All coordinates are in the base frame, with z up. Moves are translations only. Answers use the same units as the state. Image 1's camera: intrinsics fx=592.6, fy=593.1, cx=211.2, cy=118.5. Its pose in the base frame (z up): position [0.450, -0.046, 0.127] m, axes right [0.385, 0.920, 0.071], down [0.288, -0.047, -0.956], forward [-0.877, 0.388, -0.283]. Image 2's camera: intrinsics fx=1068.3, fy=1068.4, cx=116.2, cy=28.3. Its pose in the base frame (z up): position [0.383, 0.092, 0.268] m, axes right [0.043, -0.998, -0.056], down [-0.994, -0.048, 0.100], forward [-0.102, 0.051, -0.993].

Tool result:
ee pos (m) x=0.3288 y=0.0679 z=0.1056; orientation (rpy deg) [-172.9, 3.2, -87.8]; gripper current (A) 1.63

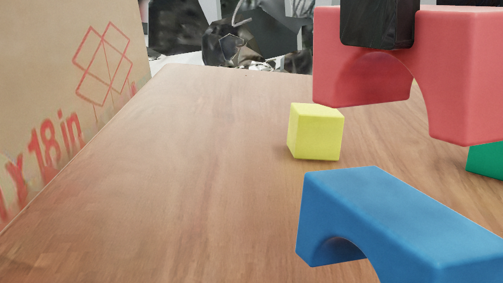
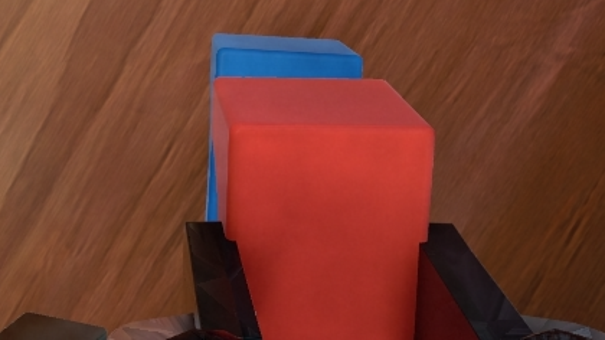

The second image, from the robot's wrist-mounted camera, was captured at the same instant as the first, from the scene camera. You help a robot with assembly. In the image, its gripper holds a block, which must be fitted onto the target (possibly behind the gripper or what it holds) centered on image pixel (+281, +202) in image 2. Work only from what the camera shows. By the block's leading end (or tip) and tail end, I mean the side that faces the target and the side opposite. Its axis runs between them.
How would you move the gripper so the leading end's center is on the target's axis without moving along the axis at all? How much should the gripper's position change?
x=0.0004 y=-0.0007 z=0.0000
